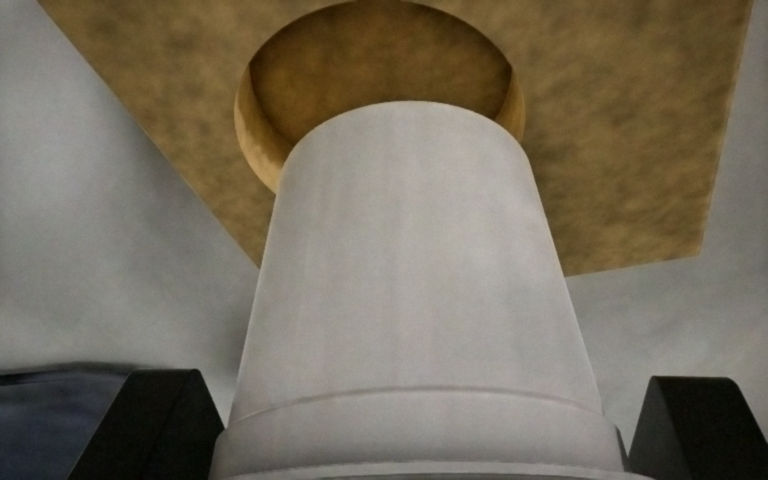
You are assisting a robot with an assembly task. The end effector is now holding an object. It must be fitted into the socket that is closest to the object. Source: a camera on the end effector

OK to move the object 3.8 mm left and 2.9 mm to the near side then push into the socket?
No. Swing the object's tail end 6 degrees to the near side, pivoting on its leading end. Then make that move, and slide it straight in.
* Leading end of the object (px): x=404, y=190
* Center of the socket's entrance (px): x=379, y=137
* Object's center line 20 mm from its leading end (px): x=409, y=310
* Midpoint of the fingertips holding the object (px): x=419, y=411
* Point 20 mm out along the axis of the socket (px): x=378, y=235
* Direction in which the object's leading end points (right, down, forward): [-0.01, -0.83, 0.55]
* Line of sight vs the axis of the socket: 40 degrees
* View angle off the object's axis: 52 degrees
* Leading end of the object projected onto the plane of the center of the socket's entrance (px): x=403, y=151
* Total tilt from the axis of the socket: 6 degrees
